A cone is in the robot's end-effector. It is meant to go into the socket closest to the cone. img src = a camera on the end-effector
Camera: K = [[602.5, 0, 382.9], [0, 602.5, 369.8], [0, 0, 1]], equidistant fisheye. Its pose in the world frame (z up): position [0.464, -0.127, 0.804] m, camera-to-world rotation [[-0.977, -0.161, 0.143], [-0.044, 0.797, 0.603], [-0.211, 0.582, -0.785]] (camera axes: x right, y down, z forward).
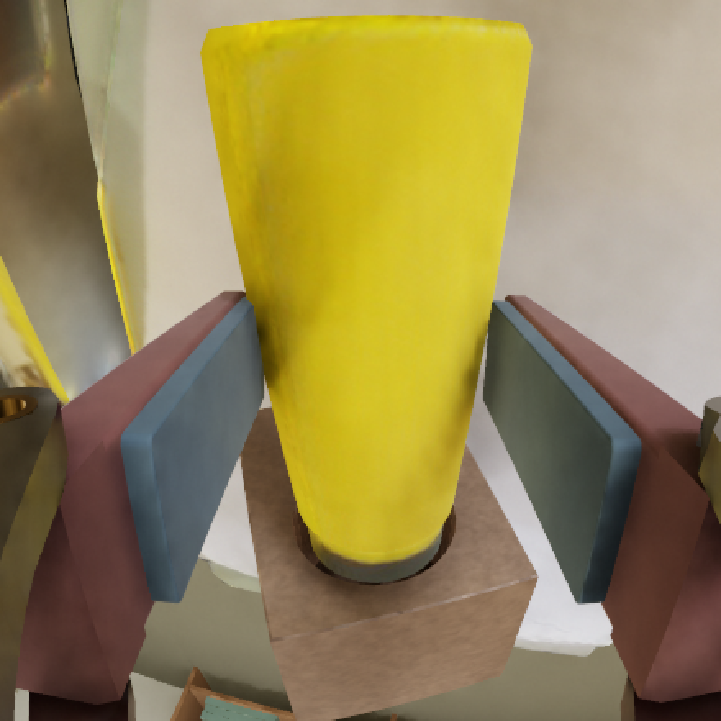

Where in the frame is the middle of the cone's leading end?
(375, 532)
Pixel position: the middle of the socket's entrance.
(373, 516)
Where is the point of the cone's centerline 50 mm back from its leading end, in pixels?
(371, 355)
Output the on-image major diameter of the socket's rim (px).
164 px
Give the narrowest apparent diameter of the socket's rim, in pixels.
125 px
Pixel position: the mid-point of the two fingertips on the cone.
(374, 348)
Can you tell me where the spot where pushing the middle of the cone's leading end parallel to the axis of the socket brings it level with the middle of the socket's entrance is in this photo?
(376, 556)
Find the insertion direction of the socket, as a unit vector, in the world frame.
[-0.04, 1.00, 0.00]
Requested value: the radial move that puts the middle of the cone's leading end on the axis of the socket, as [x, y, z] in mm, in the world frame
[3.6, 0.1, -13.1]
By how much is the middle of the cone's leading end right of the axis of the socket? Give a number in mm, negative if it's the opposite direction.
+0.5
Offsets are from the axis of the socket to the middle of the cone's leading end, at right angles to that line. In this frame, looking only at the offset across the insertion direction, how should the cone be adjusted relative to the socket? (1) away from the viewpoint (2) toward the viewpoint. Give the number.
1
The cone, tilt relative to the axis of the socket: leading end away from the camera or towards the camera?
Towards
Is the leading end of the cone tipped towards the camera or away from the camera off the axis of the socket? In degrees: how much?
Towards, 5°
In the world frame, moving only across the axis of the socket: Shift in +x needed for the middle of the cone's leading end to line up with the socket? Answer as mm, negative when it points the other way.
+3.6
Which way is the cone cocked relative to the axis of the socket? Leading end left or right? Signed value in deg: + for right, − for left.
+1
